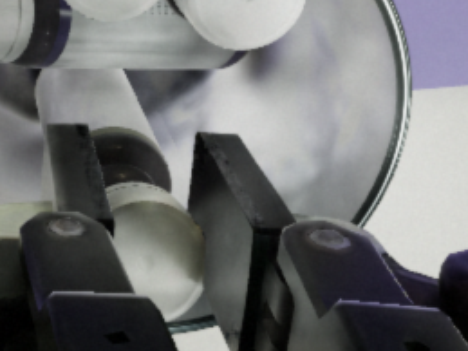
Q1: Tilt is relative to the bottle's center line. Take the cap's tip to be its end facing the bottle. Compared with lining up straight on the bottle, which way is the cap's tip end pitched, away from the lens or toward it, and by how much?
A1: Away from the lens, 14°

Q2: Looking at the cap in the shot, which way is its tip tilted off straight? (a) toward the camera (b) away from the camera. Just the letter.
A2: b

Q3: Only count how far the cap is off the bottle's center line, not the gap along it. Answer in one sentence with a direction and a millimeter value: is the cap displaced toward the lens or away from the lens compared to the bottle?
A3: It is displaced 6 mm toward the lens.

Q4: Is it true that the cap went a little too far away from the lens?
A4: No

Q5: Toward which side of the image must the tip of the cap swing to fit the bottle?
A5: Right
